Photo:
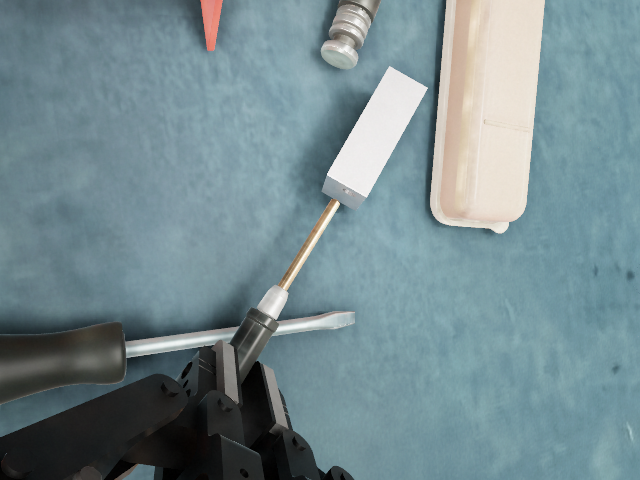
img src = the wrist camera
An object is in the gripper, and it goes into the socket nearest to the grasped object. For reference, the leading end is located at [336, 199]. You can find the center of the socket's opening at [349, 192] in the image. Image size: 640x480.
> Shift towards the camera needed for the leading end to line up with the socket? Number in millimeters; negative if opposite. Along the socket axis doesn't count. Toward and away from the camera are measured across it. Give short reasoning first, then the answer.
Leading end at [336, 199], socket at [349, 192]
Gap along the axis ≈ 4.1 mm
Pushed straight in, it lands at [341, 191]
Its miss has a component of 3.0 px farther from the camera
Scale that way ≈ 0.62 px/mm
Offset = 3.0 / 0.62 = 4.8 mm
=> 4.8
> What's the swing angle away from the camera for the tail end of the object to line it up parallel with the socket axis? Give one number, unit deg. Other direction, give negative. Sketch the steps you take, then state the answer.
If it were straight, the object would be seen about 76° from end-on
It's seen about 71° from end-on
Its tail end leans 76 - 71 = 5° closer to the camera, so its leading end points farther from the camera
=> 5
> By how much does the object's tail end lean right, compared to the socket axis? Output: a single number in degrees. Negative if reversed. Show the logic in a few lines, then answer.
Leading end at [336, 199]
50 mm back along its center line: [274, 301]
If it were straight, that would be at [277, 303]
The difference has a component of 4.4 px left
At about 2.48 px/mm, that's 4.4 / 2.48 = 1.8 mm
Its tail end leans asin(1.8 / 50) = 2° that way, so its leading end points right
=> -2
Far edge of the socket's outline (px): [348, 194]
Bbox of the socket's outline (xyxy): [342, 188, 356, 196]
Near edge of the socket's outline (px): [350, 191]
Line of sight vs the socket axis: 75 deg
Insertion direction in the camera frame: [0.49, -0.86, 0.15]
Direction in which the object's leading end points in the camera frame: [0.51, -0.83, 0.24]
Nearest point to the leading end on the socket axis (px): [344, 201]
